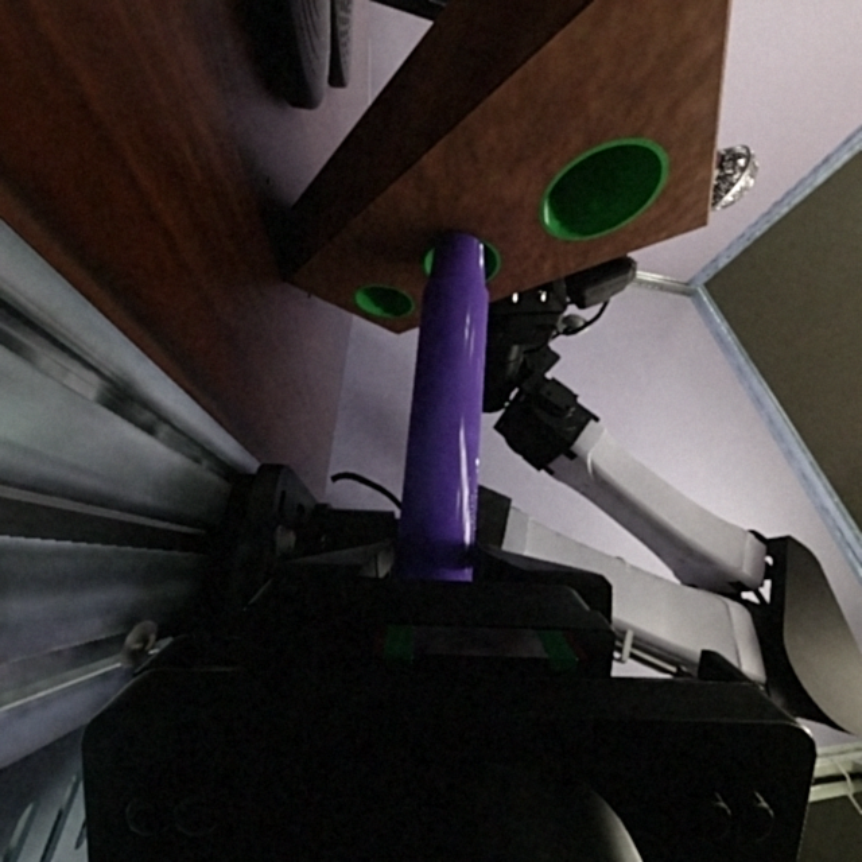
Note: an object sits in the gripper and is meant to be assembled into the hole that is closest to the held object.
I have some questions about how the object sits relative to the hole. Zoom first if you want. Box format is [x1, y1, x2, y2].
[200, 50, 640, 490]
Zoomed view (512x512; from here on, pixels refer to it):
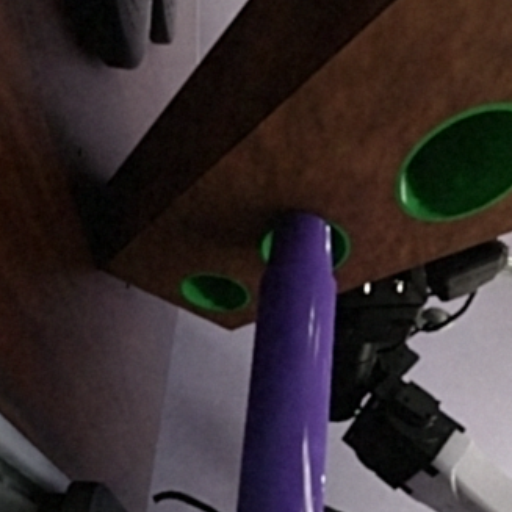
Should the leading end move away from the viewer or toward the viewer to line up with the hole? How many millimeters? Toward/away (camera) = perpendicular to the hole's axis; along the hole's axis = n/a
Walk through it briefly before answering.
Leading end at (301, 234), hole at (303, 251)
Gap along the axis ≈ 0.9 mm
Pushed straight in, it lands at (301, 231)
Its miss has a component of 19.1 px toward the viewer
Scale that way ≈ 1.6 px/mm
Offset = 19.1 / 1.6 = 11.9 mm
Answer: 11.9 mm away
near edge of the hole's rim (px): (305, 219)
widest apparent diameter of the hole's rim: 83 px
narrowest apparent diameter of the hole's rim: 55 px
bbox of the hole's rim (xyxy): [262, 219, 345, 275]
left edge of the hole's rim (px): (262, 250)
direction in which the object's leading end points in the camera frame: [0.08, -0.99, 0.07]
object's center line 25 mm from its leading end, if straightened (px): (298, 291)
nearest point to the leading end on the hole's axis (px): (303, 253)
